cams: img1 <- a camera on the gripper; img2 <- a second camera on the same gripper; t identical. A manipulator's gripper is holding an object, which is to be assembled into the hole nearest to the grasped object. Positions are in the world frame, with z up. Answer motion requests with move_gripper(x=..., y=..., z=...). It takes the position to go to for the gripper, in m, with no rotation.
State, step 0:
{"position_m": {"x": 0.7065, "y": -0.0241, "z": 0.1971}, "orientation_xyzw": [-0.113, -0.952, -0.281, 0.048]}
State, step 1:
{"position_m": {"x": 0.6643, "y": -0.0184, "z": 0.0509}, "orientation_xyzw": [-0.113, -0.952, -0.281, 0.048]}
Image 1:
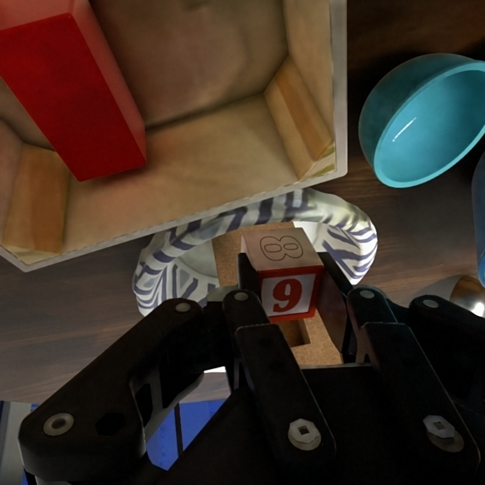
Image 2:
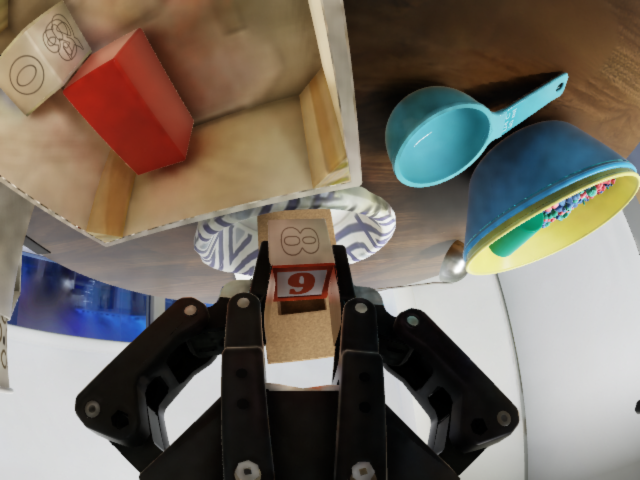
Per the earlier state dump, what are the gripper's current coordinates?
{"x": 0.6643, "y": -0.0184, "z": 0.0509}
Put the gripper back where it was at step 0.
move_gripper(x=0.7065, y=-0.0241, z=0.1971)
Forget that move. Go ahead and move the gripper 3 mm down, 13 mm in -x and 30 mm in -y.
move_gripper(x=0.6513, y=-0.0484, z=0.0479)
